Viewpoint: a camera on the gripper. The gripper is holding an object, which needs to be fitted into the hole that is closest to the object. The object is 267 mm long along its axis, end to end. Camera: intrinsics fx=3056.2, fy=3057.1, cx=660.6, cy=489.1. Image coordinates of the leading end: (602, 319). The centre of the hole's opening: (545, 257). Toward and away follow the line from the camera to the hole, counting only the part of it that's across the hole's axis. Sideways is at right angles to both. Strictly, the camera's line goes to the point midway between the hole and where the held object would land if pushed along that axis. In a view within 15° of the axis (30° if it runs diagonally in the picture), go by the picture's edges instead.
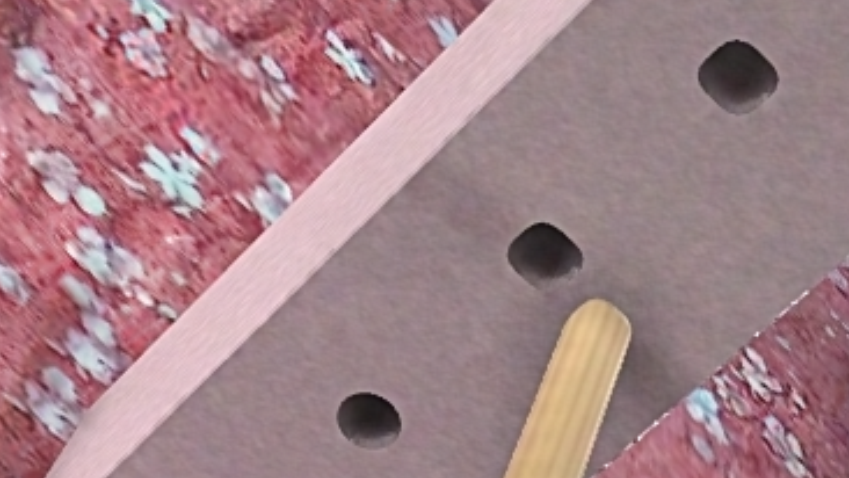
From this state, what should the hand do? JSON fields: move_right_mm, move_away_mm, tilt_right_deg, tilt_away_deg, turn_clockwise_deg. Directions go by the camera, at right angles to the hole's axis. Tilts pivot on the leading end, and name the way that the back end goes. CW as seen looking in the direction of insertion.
{"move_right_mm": -8.6, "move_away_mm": -2.3, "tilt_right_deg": 0, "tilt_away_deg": 1, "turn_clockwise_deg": 0}
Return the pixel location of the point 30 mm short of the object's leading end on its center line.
(551, 455)
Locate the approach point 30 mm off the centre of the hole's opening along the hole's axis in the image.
(487, 389)
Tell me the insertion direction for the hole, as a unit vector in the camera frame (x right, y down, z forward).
[0.17, -0.53, 0.83]
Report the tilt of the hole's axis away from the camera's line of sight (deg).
30 degrees
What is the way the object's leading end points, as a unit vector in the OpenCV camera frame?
[0.16, -0.52, 0.84]
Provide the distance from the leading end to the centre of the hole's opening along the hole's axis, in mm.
4.0 mm
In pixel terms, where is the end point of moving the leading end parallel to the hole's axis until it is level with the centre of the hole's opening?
(608, 302)
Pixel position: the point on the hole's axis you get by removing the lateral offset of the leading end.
(537, 273)
